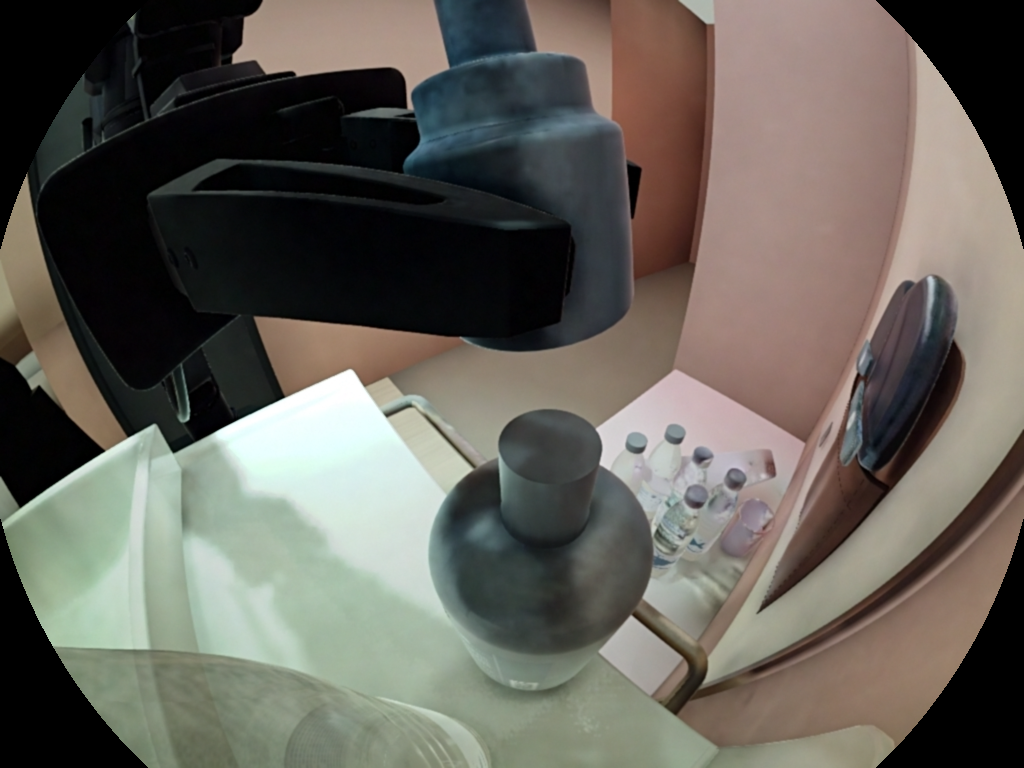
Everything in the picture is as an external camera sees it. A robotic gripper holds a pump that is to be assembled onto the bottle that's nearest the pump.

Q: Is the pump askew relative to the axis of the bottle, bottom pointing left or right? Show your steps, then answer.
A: Bottom at (540, 301)
30 mm back along its center line: (504, 109)
If it were straight, that would be at (541, 107)
The difference has a component of 36.2 px left
At about 7.49 px/mm, that's 36.2 / 7.49 = 4.8 mm
Its top leans asin(4.8 / 30) = 9° that way, so its bottom points right
Final answer: Right
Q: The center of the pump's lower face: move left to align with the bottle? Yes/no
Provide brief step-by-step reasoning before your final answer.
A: Bottom at (540, 301), bottle at (550, 442)
Gap along the axis ≈ 35.4 mm
Pushed straight on, it lands at (535, 454)
Its miss has a component of 14.4 px left
Scale that way ≈ 4.53 px/mm
Offset = 14.4 / 4.53 = 3.2 mm
Final answer: No
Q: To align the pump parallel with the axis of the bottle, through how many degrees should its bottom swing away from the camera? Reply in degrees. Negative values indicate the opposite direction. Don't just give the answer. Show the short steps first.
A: If it were straight, the pump would be seen about 67° from end-on
It's seen about 63° from end-on
Its top leans 67 - 63 = 4° toward the camera, so its bottom points away from the camera
Final answer: -4
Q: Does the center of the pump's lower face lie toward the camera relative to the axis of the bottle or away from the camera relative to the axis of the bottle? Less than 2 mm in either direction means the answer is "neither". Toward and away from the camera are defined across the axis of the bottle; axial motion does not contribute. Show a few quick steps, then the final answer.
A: Bottom at (540, 301), bottle at (550, 442)
Gap along the axis ≈ 35.4 mm
Pushed straight on, it lands at (535, 454)
Its miss has a component of 12.0 px toward the camera
Scale that way ≈ 3.27 px/mm
Offset = 12.0 / 3.27 = 3.7 mm
Final answer: Toward
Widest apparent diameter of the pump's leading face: 185 px
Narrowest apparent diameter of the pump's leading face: 86 px
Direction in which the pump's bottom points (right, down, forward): [0.18, 0.76, 0.62]
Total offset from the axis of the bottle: 4.9 mm
